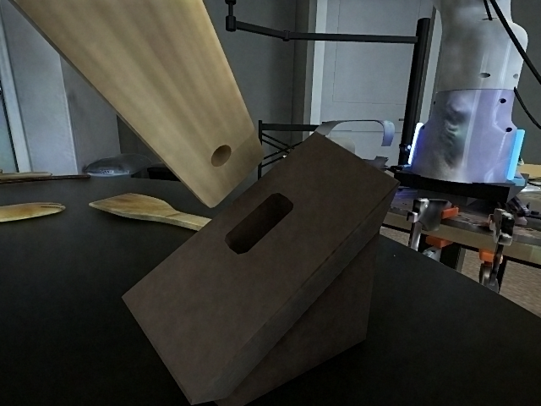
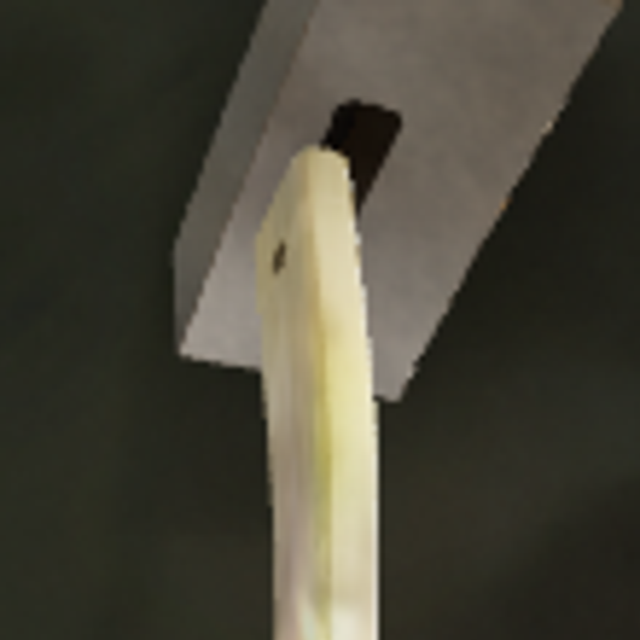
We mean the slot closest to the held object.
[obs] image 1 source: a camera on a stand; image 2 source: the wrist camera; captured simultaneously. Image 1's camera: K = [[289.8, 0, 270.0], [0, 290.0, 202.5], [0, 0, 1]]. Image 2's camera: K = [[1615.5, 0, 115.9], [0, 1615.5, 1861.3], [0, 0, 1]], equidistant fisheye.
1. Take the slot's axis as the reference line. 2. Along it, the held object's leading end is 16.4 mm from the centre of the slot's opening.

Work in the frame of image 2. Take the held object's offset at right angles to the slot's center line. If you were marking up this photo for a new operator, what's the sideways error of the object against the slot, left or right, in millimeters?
Left, 7 mm
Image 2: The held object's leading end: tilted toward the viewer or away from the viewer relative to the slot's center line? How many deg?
toward, 9 degrees
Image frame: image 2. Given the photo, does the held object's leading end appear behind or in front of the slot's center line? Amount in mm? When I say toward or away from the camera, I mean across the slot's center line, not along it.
in front, 5 mm
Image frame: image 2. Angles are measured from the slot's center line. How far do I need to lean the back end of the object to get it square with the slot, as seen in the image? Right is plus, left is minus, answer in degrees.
3°
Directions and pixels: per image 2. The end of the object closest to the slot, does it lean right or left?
It leans right.
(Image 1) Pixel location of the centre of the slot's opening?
(259,222)
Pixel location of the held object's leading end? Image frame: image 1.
(235,178)
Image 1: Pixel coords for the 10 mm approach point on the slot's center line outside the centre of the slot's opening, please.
(254,207)
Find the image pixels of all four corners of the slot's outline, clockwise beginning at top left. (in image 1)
(220,239), (276,189), (297,205), (240,258)
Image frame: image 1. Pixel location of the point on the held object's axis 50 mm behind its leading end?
(131,32)
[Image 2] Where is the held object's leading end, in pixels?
(300,194)
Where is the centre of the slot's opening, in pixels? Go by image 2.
(346,166)
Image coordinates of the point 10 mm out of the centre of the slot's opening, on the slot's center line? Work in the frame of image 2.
(351,194)
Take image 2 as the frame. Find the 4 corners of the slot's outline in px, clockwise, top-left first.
(342,95), (408,112), (350,233), (288,219)
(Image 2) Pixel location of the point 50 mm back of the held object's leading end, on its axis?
(310,412)
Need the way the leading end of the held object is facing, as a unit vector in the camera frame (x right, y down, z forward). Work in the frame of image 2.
[0.02, -0.99, -0.16]
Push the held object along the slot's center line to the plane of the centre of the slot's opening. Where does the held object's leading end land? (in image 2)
(293,147)
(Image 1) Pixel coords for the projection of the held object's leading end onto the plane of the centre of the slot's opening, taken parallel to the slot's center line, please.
(245,205)
